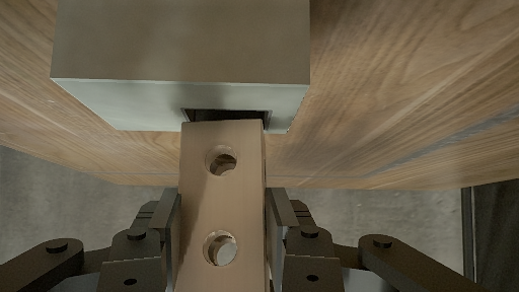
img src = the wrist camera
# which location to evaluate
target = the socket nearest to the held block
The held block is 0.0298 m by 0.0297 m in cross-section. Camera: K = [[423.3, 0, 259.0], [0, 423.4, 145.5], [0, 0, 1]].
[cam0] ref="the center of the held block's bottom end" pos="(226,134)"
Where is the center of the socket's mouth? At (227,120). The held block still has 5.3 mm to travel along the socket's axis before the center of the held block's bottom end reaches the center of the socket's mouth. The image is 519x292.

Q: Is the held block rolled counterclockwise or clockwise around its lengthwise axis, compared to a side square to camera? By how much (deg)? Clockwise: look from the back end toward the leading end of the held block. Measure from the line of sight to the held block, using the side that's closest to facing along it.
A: counterclockwise, 8°
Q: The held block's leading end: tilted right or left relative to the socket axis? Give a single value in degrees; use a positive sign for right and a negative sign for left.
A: -1
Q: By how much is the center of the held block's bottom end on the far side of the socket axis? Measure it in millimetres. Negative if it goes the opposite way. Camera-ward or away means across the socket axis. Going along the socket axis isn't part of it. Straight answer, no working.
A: 2.5
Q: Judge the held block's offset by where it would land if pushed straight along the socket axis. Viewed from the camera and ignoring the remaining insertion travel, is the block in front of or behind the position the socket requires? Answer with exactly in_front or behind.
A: behind
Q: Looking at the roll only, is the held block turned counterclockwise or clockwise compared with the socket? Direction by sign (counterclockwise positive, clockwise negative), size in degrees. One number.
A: 6
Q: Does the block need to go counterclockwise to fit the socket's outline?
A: No
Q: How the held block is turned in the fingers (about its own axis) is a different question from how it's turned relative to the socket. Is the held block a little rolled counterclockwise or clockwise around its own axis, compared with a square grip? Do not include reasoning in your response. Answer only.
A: counterclockwise
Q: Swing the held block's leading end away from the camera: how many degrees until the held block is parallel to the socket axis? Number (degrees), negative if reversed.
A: -10
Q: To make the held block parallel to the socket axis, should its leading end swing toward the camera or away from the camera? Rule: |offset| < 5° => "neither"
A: toward
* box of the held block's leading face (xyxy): [180, 117, 265, 148]
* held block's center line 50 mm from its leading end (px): (225,265)
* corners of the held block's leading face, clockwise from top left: (180,121), (261,117), (265,146), (197,148)
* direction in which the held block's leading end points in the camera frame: [-0.02, -0.94, 0.35]
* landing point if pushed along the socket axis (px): (227,121)
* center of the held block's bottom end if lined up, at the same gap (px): (227,133)
